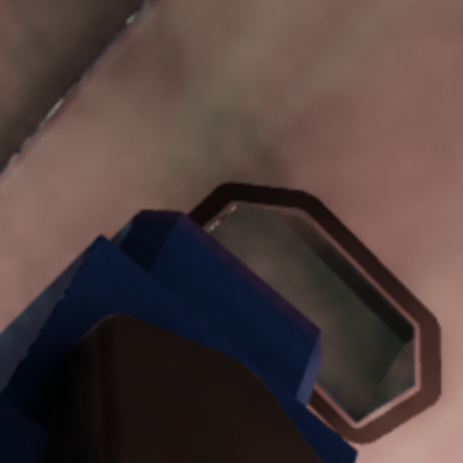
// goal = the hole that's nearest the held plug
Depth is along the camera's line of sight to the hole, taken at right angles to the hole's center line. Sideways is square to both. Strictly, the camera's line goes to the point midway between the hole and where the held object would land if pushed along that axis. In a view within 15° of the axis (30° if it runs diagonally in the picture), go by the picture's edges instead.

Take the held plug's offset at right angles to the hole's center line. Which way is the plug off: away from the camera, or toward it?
toward
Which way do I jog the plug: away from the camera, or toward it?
away
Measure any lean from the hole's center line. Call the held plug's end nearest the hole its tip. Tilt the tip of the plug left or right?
Right
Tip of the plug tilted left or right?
Left
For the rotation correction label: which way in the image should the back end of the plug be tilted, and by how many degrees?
Left, 9.3°
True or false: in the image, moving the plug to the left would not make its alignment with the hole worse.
False
